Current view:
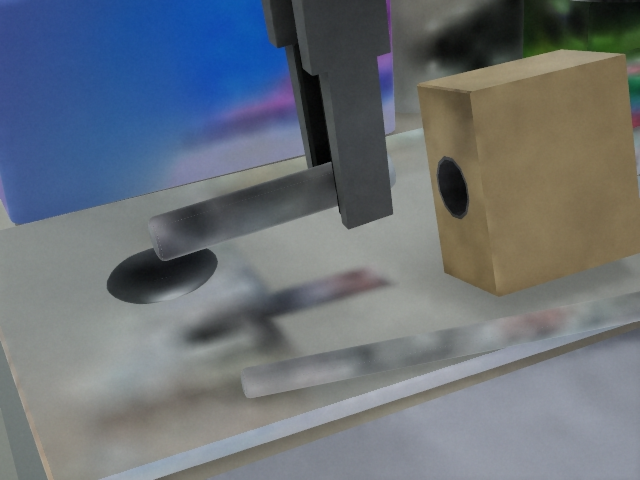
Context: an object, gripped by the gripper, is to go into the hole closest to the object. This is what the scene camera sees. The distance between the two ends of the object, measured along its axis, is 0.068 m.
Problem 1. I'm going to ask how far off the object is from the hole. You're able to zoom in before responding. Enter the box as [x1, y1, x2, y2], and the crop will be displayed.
[260, 40, 540, 320]
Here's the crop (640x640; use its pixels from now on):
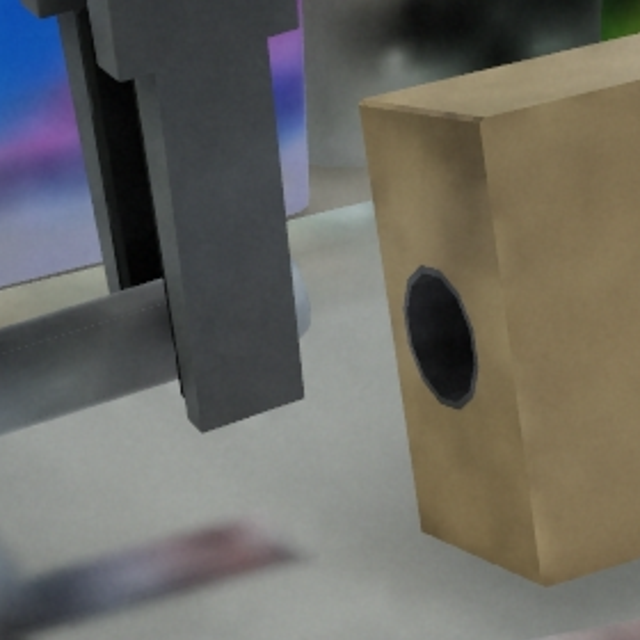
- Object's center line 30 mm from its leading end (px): (63, 362)
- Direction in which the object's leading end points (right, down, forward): [0.91, -0.30, 0.28]
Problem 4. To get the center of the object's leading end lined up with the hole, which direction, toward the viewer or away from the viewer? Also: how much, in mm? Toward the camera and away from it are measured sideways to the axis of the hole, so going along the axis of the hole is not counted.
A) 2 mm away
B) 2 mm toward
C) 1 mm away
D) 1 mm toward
A
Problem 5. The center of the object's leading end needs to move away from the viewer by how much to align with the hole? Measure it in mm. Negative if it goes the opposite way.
+2
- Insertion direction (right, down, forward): [0.91, -0.25, 0.33]
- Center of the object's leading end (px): (293, 290)
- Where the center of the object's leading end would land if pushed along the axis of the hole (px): (426, 255)
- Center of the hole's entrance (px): (440, 337)
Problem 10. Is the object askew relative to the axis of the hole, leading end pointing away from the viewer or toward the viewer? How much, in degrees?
Toward, 2.6°
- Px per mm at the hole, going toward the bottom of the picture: 8.1
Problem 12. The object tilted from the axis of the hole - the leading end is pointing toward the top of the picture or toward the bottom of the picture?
Up
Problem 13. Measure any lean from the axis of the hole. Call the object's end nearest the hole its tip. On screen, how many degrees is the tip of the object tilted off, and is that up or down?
2.6°, up
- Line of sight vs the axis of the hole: 63.9°
